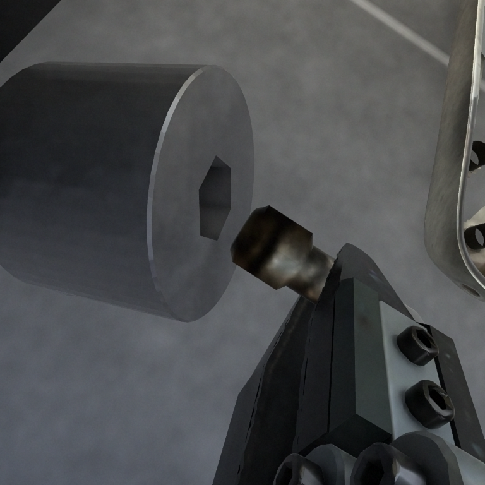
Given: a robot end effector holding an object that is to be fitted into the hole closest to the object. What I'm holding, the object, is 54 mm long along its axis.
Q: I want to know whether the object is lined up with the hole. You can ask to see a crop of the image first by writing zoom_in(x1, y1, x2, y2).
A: zoom_in(160, 110, 370, 320)
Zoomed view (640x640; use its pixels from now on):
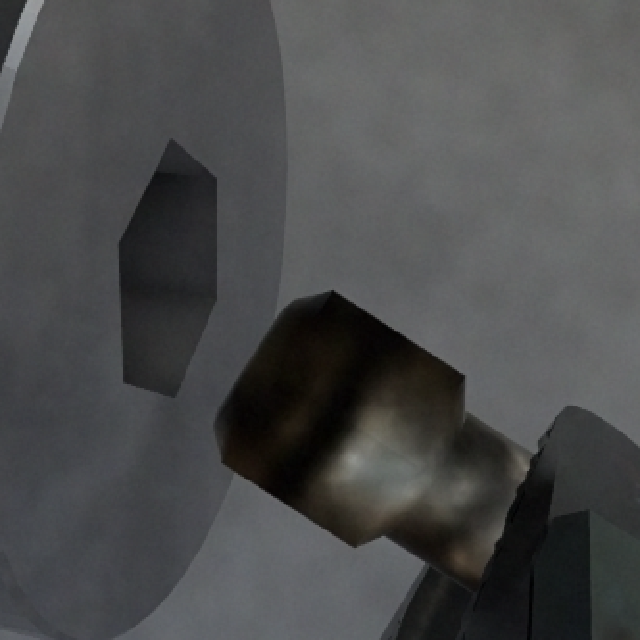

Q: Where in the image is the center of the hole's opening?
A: [173, 274]

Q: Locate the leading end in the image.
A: [249, 359]

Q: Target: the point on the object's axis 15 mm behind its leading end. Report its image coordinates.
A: [407, 462]

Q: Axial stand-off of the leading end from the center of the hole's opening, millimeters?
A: 7.5 mm

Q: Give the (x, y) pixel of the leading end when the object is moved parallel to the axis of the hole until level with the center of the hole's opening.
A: [161, 346]

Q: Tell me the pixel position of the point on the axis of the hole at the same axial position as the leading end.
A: [260, 286]

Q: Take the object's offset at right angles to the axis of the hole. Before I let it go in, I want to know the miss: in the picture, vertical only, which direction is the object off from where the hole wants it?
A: Down

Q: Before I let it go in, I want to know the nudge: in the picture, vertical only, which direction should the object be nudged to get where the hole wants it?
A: Up

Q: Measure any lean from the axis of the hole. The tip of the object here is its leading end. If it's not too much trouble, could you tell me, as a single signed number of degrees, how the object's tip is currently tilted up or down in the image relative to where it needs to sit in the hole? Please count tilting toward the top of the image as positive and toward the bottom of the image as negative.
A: +24.7°

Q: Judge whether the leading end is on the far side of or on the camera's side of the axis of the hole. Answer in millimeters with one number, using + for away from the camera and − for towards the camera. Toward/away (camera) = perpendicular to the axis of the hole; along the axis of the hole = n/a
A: -0.3

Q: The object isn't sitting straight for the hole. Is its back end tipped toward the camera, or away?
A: Away

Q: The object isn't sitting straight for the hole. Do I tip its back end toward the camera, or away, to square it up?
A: Toward

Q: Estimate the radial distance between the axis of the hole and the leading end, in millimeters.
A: 5.9
